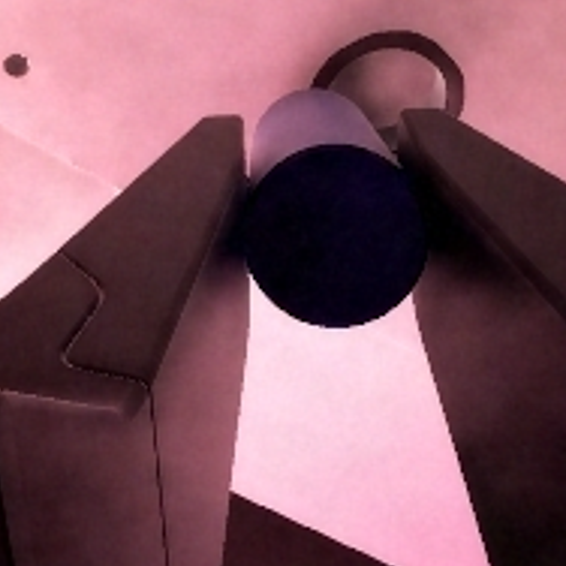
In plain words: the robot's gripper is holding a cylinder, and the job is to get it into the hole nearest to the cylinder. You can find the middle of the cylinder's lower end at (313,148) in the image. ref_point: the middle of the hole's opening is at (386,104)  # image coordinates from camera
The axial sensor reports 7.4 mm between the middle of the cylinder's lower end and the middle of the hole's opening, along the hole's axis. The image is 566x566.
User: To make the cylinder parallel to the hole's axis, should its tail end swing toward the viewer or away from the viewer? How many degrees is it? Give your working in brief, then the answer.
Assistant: Leading end at (313,148)
30 mm back along its center line: (323,191)
If it were straight, that would be at (349,303)
The difference has a component of 96.4 px toward the viewer
At about 7.55 px/mm, that's 96.4 / 7.55 = 12.8 mm
Its tail end leans asin(12.8 / 30) = 25° that way, so its leading end points away from the viewer
Final answer: away, 25 degrees

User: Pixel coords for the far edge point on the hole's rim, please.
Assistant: (399,153)

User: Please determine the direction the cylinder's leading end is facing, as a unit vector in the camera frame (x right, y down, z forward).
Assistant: [0.04, -0.06, 1.00]

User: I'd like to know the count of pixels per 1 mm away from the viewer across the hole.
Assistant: 6.2

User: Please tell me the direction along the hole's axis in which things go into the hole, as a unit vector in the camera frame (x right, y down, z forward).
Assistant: [-0.06, -0.47, 0.88]

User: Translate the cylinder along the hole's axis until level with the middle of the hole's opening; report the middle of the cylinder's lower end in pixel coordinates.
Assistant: (306,119)

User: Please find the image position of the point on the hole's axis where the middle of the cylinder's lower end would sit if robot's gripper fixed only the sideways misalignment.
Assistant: (396,133)
